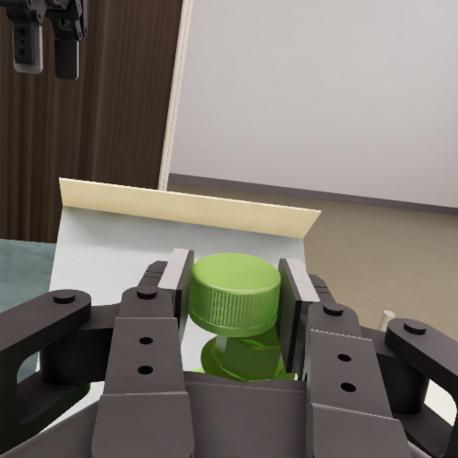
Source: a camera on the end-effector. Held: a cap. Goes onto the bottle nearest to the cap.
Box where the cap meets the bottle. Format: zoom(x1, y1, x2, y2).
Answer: zoom(140, 210, 330, 400)
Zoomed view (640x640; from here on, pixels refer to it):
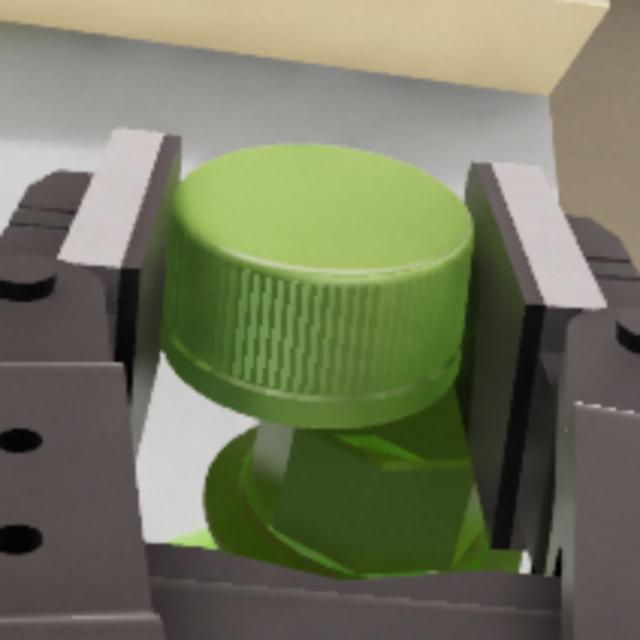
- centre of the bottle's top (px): [392, 397]
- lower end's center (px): [310, 342]
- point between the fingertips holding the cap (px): [317, 261]
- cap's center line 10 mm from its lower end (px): [318, 254]
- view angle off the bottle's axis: 58.2°
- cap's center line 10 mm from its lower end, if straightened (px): [329, 255]
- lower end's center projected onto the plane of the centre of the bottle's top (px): [303, 371]
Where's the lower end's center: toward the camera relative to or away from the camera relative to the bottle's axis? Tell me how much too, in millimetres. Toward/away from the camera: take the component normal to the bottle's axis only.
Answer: 1 mm away
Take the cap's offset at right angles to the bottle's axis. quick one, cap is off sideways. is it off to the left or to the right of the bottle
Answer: to the left
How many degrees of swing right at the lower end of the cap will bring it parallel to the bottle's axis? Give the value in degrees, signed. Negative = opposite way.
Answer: -5.7
